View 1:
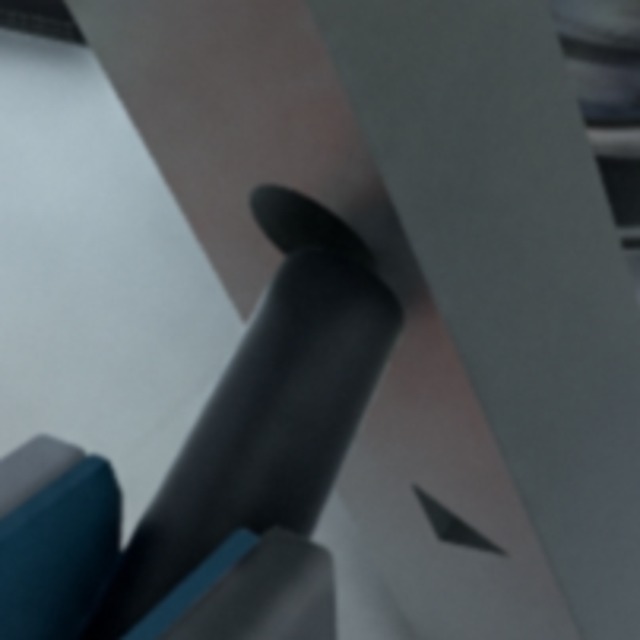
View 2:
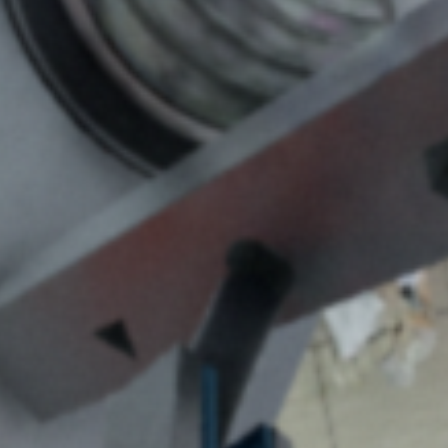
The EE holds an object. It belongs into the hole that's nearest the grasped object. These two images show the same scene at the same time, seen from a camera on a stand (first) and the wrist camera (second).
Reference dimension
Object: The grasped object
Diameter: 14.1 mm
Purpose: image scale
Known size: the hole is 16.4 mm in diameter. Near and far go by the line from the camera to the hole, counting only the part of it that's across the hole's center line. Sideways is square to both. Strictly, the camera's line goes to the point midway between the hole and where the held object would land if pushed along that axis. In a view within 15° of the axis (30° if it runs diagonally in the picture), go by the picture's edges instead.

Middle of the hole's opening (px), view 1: [313, 239]
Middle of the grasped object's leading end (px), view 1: [348, 282]
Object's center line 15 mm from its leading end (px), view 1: [289, 401]
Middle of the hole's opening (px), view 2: [259, 270]
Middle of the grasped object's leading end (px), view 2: [253, 289]
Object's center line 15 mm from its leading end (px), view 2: [230, 342]
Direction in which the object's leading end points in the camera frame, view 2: [0.35, -0.69, 0.63]
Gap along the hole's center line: 0.5 mm
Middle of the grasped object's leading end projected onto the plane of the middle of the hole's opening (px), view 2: [254, 287]
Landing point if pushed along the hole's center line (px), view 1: [350, 278]

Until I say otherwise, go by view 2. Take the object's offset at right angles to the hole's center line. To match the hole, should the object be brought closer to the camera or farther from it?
Closer

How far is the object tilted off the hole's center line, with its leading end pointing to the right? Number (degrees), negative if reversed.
-9

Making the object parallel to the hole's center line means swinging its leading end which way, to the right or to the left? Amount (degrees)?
Right, 9 degrees

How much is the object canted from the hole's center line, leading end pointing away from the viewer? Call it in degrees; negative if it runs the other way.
-1

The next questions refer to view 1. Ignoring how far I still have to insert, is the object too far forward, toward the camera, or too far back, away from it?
It's too far back.

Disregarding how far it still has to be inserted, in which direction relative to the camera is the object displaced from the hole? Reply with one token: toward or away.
away
